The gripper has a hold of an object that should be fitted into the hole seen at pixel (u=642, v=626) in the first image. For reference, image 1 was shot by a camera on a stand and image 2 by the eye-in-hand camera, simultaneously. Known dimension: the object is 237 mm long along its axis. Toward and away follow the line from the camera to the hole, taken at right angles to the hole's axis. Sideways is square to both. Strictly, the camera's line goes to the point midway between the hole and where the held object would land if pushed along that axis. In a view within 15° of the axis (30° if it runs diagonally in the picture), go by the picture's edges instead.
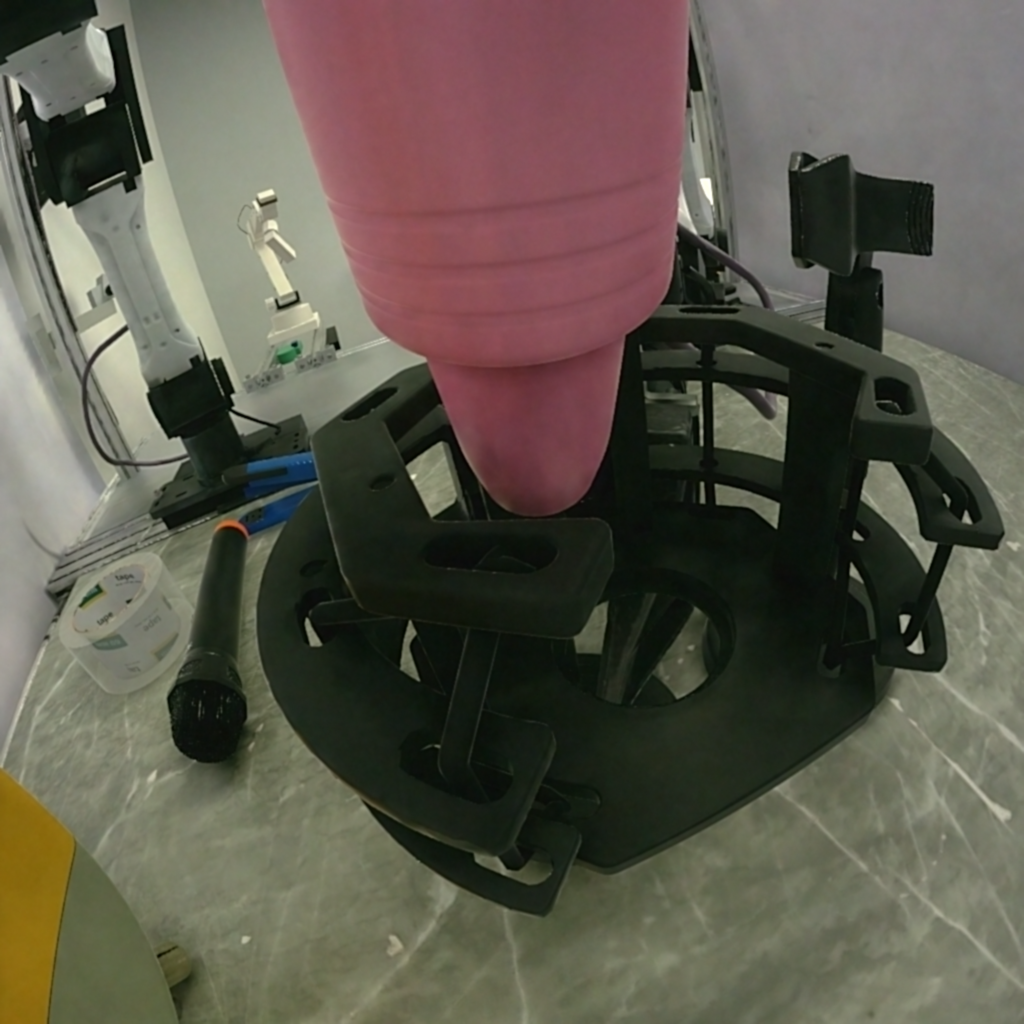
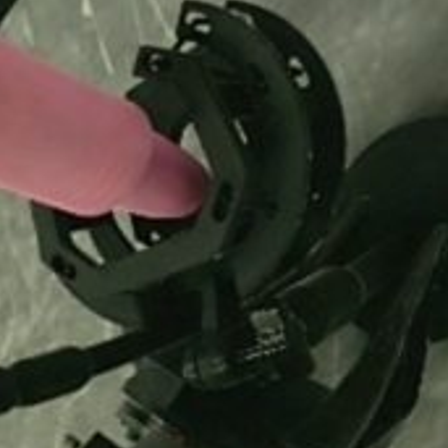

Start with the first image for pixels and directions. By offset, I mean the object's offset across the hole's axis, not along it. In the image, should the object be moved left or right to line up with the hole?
Right

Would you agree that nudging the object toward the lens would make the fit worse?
No

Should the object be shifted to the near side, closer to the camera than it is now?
Yes

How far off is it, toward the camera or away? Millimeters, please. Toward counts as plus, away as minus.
-8 mm

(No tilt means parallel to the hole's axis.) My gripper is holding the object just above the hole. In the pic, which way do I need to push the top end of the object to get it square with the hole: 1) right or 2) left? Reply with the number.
2

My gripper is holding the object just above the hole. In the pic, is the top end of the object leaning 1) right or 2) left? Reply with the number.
1

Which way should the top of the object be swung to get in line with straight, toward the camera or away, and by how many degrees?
Away from the camera, 21°

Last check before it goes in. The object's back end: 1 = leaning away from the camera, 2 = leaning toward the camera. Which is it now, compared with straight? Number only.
2
